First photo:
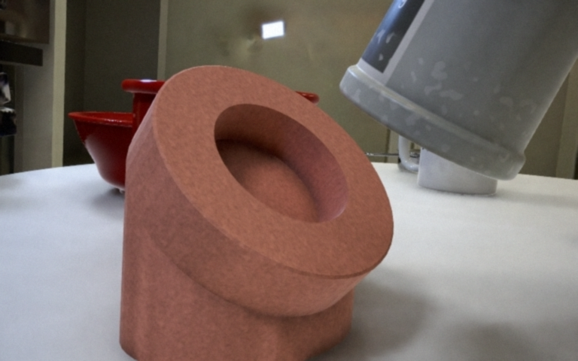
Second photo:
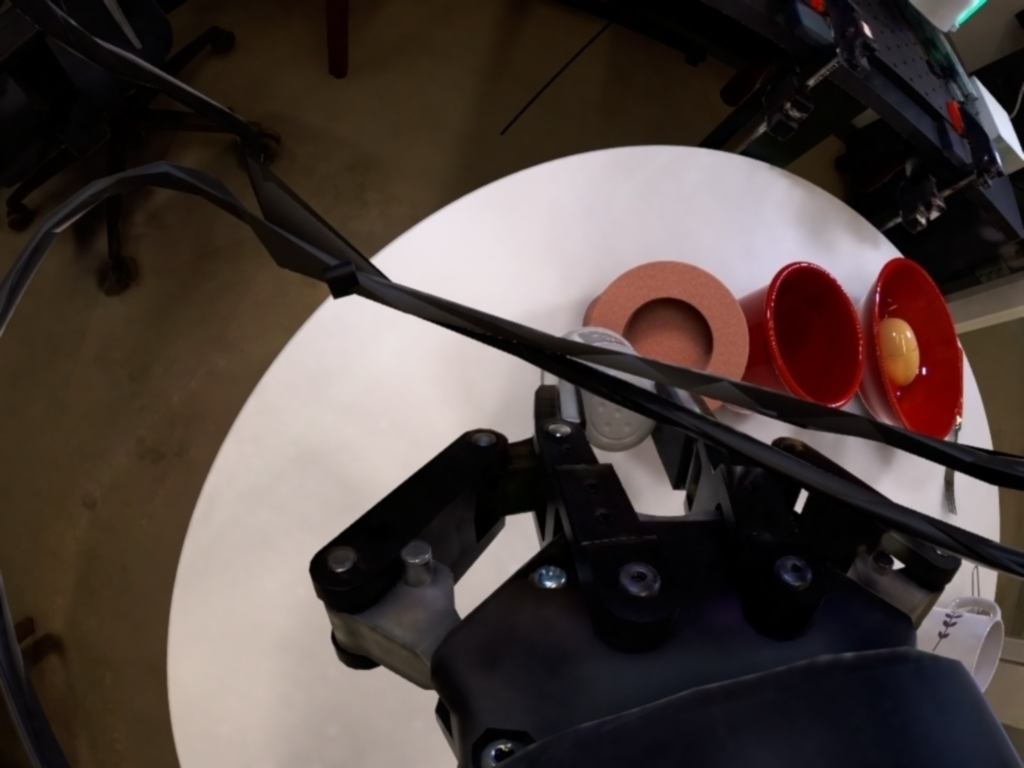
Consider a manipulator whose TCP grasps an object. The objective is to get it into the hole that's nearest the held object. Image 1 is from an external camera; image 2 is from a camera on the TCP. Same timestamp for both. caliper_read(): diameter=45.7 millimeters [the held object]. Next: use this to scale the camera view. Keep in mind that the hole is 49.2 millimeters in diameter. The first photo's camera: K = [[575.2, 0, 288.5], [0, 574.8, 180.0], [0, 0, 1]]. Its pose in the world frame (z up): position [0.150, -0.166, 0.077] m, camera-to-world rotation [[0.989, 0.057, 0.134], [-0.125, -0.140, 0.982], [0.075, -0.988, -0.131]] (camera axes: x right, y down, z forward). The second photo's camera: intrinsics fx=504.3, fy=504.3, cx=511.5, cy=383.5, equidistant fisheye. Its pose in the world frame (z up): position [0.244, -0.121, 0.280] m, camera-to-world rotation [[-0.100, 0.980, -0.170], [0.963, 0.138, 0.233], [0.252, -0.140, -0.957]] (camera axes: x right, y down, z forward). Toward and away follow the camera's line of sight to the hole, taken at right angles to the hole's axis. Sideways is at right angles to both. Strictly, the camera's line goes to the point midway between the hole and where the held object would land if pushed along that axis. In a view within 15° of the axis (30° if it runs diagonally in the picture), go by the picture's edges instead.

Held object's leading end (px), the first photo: [423, 132]
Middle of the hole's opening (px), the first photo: [284, 159]
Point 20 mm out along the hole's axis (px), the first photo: [319, 115]
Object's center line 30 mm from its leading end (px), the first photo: [491, 13]
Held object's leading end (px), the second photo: [590, 376]
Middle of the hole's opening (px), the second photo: [667, 344]
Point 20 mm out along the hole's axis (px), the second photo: [664, 350]
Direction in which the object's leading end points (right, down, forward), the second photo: [0.03, -0.17, 0.99]
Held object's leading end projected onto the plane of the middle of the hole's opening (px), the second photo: [609, 359]
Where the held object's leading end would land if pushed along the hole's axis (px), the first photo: [315, 244]
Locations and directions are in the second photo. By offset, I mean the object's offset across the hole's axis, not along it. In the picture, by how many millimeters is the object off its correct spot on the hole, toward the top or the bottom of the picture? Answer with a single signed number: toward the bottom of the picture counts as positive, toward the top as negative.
+10.4 mm
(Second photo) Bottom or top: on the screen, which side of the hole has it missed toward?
bottom
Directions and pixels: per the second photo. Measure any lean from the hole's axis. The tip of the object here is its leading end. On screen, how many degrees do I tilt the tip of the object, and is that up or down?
4°, up
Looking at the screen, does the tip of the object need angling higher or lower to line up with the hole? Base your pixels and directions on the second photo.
Higher
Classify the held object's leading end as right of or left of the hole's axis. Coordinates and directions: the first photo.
Right
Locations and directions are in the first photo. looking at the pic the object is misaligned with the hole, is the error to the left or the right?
to the right
